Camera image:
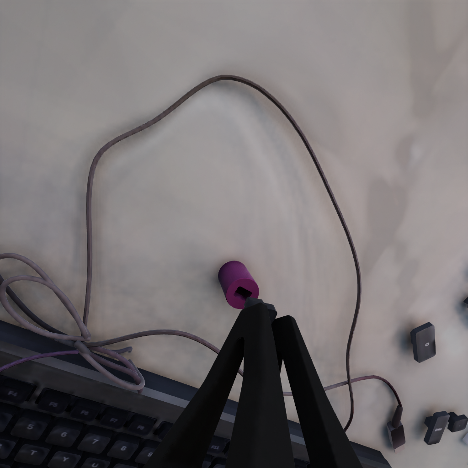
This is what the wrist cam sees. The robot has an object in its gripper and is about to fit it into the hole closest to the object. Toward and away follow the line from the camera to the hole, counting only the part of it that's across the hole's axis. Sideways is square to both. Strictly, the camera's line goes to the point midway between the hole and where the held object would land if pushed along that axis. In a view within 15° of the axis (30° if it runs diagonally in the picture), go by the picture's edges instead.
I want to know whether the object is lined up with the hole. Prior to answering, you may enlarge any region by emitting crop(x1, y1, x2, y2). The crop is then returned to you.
crop(190, 240, 290, 340)
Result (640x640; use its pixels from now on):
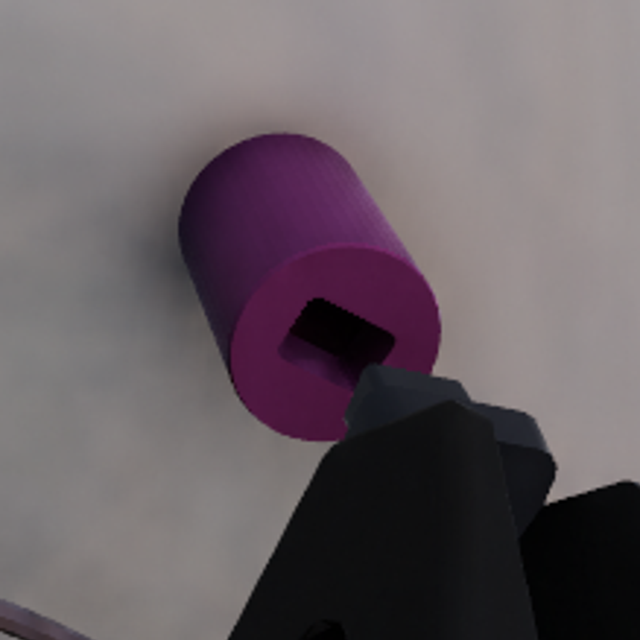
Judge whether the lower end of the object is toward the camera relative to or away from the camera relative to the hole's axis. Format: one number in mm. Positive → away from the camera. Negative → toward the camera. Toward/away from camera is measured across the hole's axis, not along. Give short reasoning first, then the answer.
Leading end at (403, 402), hole at (337, 345)
Gap along the axis ≈ 24.9 mm
Pushed straight in, it lands at (322, 257)
Its miss has a component of 84.7 px toward the camera
Scale that way ≈ 9.58 px/mm
Offset = 84.7 / 9.58 = 8.8 mm
Final answer: -8.8
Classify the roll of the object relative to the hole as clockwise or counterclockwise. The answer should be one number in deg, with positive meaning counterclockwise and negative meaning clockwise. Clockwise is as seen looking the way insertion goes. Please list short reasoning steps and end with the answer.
Across its leading end, its midline runs from (390, 432) to (416, 372)
Matched to the hole, that would run from (383, 430) to (423, 374)
So it's rolled about 13° counterclockwise
Final answer: 13
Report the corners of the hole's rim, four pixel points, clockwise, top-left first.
(313, 294), (399, 337), (359, 396), (273, 354)
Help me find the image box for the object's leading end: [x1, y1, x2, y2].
[340, 361, 466, 442]
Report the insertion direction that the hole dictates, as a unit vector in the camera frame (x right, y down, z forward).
[-0.23, -0.29, 0.93]
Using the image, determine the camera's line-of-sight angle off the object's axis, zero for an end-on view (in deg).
39
